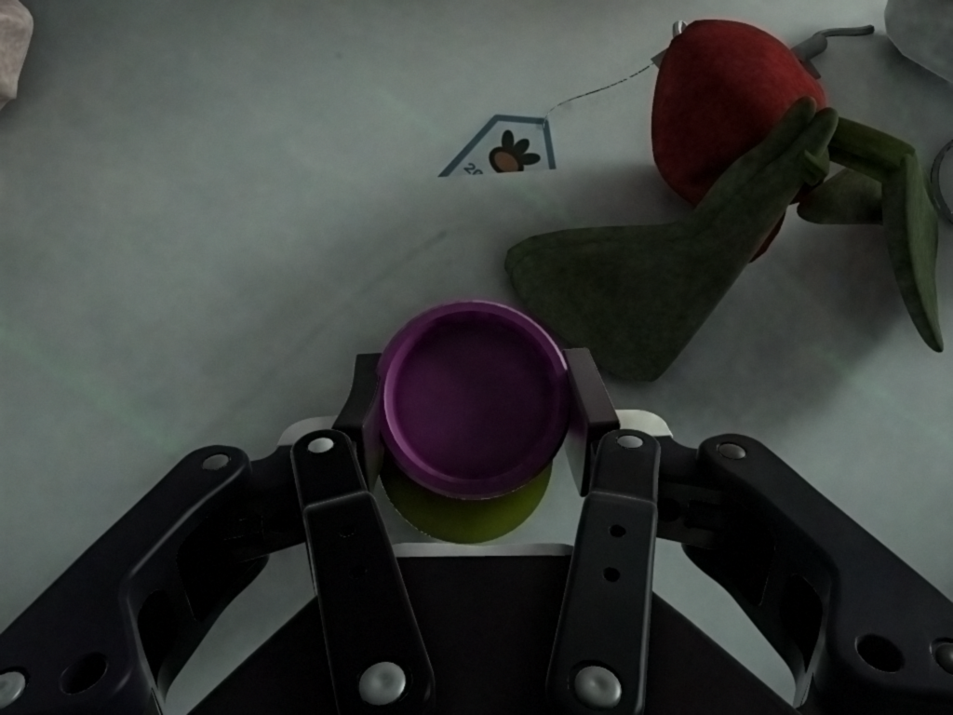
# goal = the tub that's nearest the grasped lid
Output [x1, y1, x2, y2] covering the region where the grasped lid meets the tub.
[260, 140, 760, 640]
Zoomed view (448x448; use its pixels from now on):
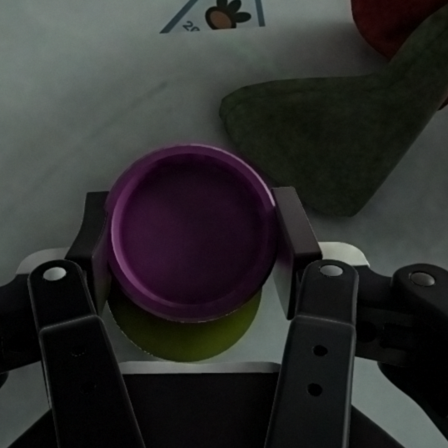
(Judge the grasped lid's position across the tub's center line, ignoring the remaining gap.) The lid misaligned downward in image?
No
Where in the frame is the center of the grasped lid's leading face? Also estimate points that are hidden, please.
(190, 232)
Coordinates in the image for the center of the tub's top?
(185, 278)
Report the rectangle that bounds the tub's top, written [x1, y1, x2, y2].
[104, 200, 262, 362]
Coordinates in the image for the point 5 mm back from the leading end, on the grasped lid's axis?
(190, 229)
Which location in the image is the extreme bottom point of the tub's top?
(184, 363)
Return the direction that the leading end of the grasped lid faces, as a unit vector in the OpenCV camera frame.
[-0.02, 0.25, 0.97]
